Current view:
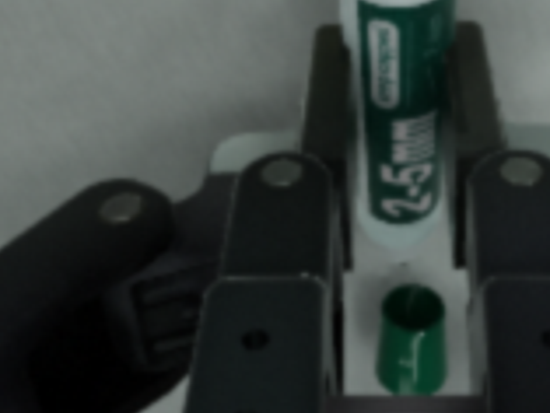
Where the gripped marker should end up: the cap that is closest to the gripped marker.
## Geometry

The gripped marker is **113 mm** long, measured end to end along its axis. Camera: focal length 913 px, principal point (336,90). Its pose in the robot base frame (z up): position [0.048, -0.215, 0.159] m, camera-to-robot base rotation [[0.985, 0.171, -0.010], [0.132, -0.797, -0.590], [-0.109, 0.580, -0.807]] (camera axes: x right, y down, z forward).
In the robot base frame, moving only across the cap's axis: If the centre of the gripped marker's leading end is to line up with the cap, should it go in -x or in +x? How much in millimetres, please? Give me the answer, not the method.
2.7 mm +x

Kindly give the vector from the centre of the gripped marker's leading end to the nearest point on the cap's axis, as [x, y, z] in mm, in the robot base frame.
[2.7, 0.4, -0.2]

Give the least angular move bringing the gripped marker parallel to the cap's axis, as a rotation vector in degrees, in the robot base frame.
[-18, -3, 0]

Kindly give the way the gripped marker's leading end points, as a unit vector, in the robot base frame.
[0.15, -0.94, -0.32]

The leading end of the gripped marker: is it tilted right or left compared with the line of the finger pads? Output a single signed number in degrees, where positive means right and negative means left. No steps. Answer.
-1

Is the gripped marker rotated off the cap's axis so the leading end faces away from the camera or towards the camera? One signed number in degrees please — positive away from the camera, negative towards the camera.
18

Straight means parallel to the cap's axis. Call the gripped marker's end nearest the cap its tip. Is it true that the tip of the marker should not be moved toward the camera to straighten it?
No

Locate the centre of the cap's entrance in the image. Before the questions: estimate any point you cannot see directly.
(413,307)

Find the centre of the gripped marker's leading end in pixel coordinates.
(403,257)

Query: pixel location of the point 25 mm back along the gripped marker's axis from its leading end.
(403,204)

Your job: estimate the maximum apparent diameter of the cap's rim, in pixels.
56

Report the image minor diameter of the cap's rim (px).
43

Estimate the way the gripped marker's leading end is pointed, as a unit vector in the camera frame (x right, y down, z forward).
[0.06, 0.59, 0.81]

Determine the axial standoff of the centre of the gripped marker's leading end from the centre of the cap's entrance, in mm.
17.1

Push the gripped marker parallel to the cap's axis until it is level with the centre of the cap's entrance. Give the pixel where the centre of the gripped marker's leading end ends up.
(401,307)
